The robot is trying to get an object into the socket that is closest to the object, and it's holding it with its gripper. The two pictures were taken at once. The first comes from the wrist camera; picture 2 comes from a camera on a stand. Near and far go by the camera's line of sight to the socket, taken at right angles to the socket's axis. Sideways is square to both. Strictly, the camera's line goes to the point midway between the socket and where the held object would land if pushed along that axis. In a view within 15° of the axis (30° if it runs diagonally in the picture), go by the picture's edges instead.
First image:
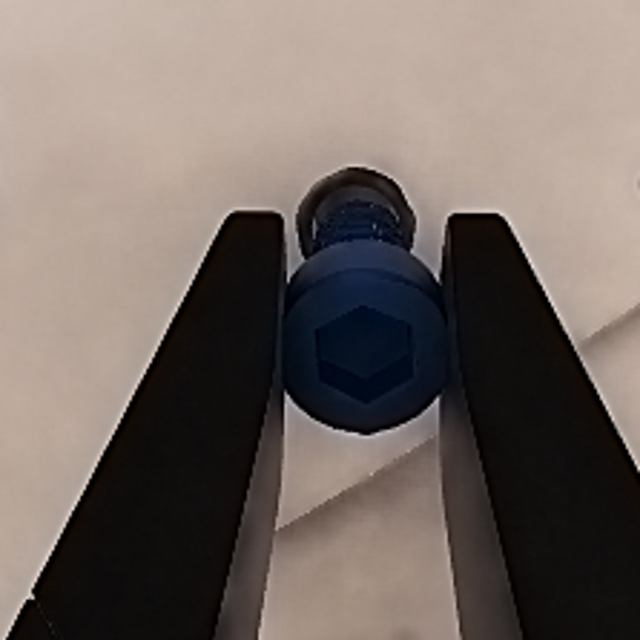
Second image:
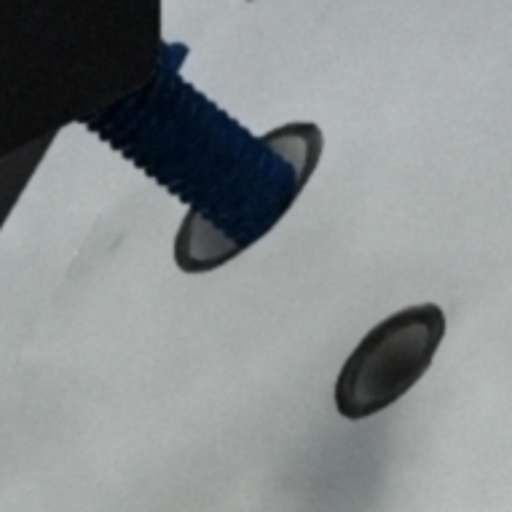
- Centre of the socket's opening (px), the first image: [355, 228]
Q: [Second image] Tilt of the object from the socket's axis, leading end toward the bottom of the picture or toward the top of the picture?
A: Up
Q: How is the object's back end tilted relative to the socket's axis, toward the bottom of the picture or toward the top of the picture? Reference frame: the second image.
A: Down
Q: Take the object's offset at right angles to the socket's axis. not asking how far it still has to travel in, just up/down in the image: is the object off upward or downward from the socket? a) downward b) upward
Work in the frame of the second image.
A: b
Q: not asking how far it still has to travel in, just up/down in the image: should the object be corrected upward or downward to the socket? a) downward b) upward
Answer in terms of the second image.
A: a
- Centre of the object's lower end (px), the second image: [266, 206]
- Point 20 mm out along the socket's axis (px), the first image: [357, 270]
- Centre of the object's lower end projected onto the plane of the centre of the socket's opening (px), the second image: [405, 340]
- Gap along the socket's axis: 18.7 mm
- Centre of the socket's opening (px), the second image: [388, 359]
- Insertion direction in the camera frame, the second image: [0.66, 0.63, 0.40]
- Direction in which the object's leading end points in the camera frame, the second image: [0.72, 0.56, 0.41]
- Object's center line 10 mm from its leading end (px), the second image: [178, 137]
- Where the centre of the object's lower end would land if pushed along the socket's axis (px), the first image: [357, 207]
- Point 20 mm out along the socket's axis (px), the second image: [237, 215]
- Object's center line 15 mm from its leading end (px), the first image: [361, 296]
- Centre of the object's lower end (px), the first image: [359, 242]
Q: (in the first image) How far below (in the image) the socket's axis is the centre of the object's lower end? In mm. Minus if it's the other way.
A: -2.2
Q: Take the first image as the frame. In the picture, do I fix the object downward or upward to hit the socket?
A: Fix it downward in the picture.
